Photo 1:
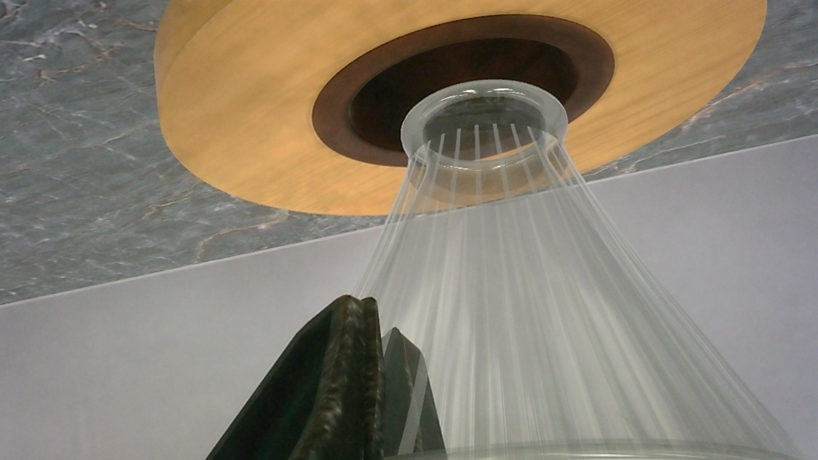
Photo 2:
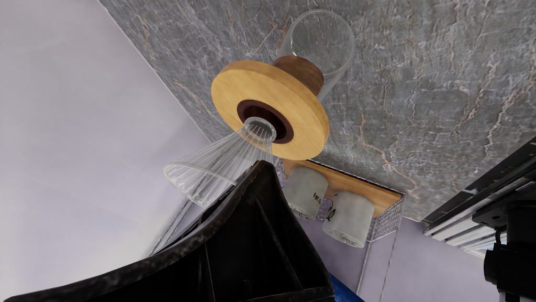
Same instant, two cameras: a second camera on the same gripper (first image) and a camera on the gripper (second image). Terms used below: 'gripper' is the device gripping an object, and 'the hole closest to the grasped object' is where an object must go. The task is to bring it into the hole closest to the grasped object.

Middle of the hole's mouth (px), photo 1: (463, 102)
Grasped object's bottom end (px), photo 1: (483, 126)
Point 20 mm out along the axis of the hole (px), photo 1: (482, 192)
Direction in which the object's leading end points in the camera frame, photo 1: [-0.04, -0.89, 0.46]
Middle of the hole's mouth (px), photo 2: (264, 124)
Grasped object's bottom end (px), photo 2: (260, 129)
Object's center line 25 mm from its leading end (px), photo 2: (250, 148)
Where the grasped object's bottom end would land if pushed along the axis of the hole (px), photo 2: (263, 125)
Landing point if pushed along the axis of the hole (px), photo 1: (478, 103)

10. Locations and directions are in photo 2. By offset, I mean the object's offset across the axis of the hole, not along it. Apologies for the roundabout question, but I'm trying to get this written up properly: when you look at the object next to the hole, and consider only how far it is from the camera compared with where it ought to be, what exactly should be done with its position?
Move it closer to the camera

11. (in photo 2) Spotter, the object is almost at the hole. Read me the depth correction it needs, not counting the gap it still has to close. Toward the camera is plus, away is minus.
+4 mm

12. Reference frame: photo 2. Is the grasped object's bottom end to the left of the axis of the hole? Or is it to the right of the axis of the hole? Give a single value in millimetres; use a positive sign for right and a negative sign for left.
0

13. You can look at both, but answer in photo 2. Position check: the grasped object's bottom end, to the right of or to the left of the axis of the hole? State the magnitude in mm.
0 mm

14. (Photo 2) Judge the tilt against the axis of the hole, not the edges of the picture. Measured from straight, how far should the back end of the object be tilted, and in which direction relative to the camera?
9°, away from the camera

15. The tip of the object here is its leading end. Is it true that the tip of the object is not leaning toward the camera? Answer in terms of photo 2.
Yes

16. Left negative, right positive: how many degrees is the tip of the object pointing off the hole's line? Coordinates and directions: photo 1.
6°
